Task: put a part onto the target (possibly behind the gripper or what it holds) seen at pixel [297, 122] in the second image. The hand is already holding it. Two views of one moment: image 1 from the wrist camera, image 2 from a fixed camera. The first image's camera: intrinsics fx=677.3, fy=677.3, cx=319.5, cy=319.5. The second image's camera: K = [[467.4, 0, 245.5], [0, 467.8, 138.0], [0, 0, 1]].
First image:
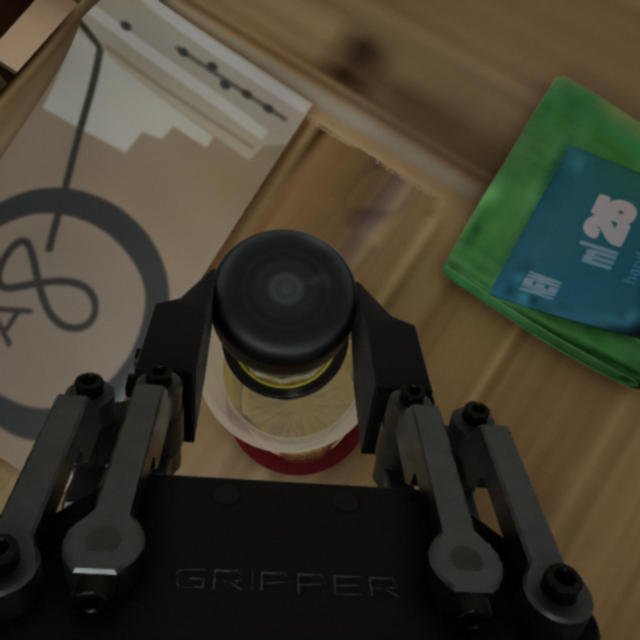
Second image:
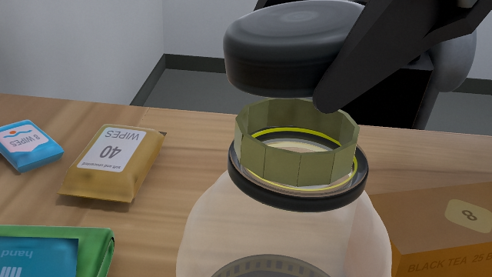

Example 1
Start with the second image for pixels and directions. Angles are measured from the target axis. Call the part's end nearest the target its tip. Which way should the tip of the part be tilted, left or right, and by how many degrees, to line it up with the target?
Left, 11 degrees
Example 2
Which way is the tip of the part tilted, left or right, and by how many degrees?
Right, 11 degrees
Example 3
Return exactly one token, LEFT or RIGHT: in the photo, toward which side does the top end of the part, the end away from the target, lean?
LEFT
